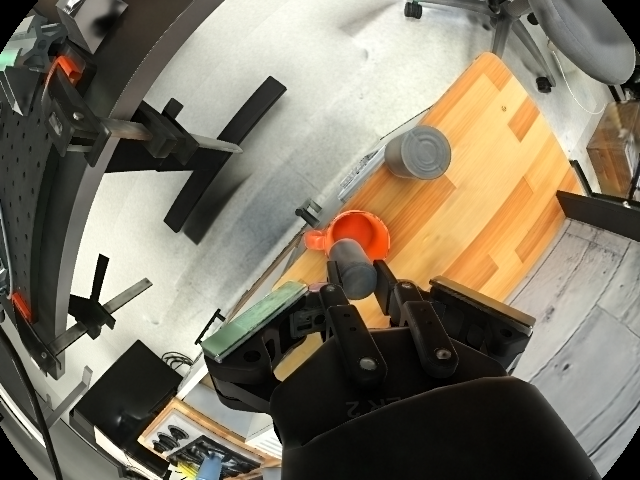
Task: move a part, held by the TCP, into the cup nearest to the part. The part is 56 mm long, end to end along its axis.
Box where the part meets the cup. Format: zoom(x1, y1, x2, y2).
zoom(300, 170, 440, 310)
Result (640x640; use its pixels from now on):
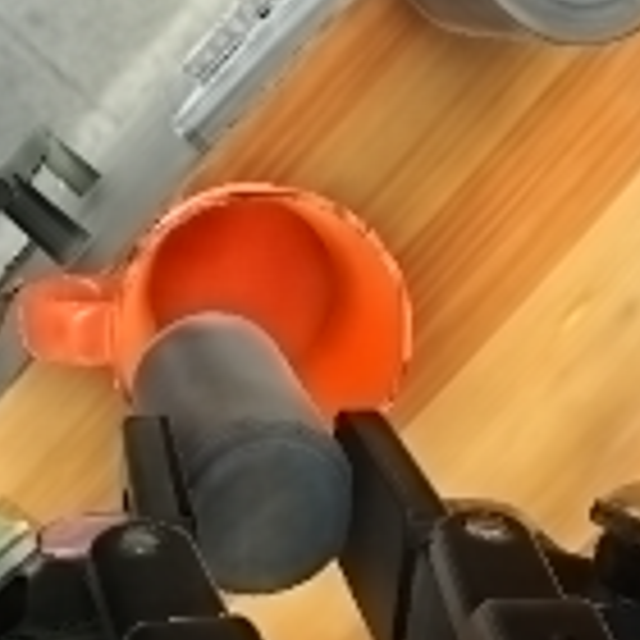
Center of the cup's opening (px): (263, 339)
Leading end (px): (209, 386)
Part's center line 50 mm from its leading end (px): (260, 505)
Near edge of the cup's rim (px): (221, 203)
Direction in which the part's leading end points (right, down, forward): [-0.05, -0.28, 0.96]
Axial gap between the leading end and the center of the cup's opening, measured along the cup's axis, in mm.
Unclear at this size: about 4 to 27 mm. A closer look would settle it.
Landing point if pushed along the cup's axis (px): (205, 367)
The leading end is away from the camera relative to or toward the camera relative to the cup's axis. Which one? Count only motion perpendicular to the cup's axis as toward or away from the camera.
Away
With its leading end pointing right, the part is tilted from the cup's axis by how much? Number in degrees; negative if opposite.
-4
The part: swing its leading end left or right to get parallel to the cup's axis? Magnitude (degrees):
Right, 4°
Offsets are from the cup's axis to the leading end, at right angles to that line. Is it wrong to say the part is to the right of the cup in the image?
Yes
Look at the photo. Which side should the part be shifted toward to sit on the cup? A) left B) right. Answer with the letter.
B
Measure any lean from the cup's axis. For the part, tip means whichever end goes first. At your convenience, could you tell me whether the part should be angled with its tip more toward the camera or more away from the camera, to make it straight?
Away
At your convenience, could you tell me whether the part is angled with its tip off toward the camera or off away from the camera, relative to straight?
Toward
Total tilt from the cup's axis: 5°
